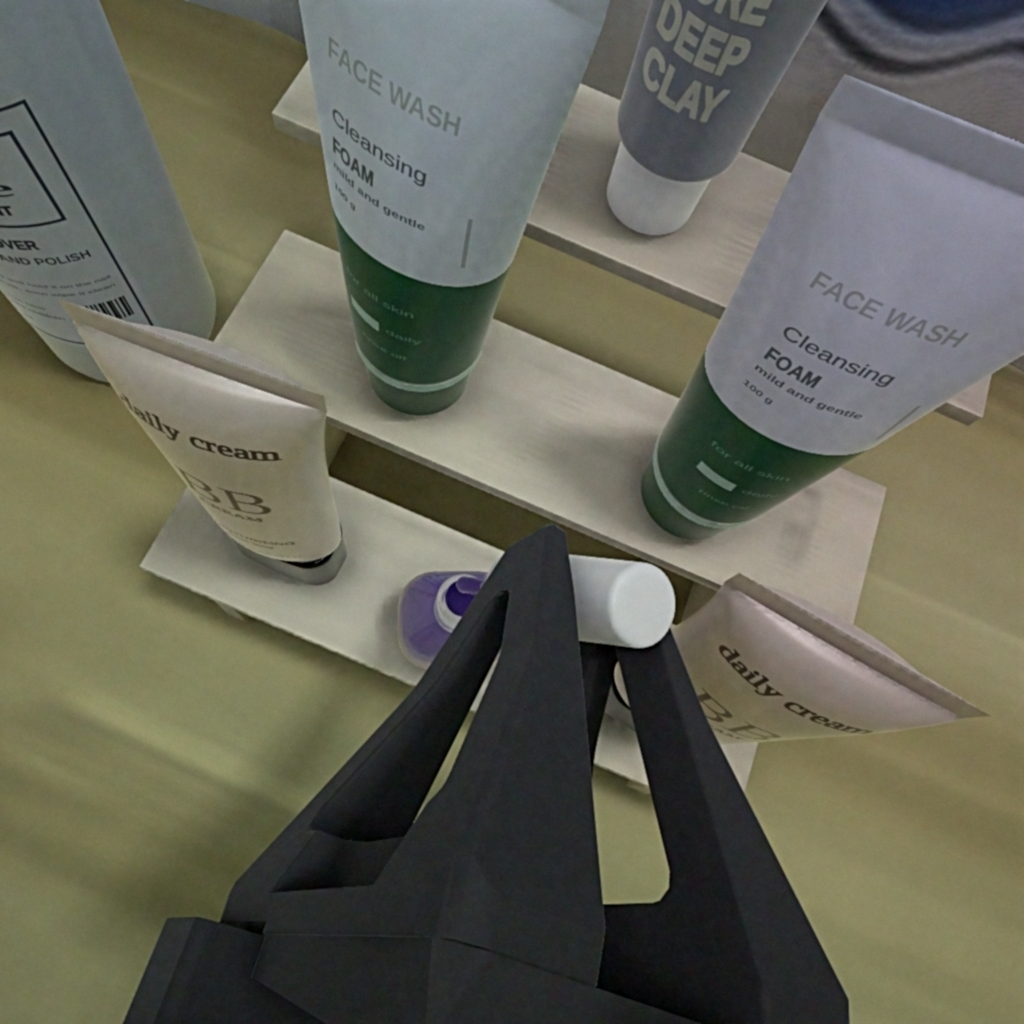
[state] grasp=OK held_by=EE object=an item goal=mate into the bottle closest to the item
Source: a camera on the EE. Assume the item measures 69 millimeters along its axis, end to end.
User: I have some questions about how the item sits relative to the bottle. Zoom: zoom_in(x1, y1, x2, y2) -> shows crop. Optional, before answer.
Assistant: zoom_in(400, 520, 500, 620)
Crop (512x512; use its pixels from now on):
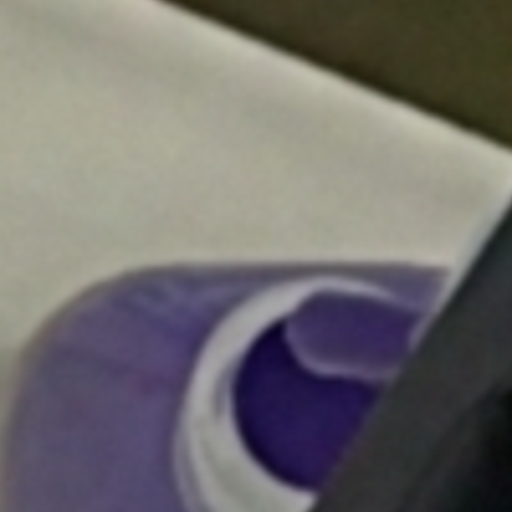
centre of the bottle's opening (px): [328, 398]
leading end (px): [314, 328]
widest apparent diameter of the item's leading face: 85 px
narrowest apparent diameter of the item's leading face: 74 px
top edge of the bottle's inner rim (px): [329, 305]
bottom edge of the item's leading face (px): [308, 370]
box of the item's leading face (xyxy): [276, 286, 351, 369]
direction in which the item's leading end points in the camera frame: [-0.50, 0.03, 0.87]
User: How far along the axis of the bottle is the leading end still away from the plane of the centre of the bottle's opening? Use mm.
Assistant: Unclear when looking along the axis: about 0 to 14 mm. A look from the side would settle it.
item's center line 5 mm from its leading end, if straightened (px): [321, 303]
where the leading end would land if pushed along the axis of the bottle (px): [310, 340]
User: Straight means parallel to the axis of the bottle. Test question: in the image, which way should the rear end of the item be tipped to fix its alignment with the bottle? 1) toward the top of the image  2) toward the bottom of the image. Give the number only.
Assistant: 1
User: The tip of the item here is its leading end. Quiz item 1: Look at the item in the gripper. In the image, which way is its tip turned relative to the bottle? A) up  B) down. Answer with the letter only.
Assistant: A
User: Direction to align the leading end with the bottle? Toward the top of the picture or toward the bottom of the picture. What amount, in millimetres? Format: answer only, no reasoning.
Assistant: down, 2.8 mm
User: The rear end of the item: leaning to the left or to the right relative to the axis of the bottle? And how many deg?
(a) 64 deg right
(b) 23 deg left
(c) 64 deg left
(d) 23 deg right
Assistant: d
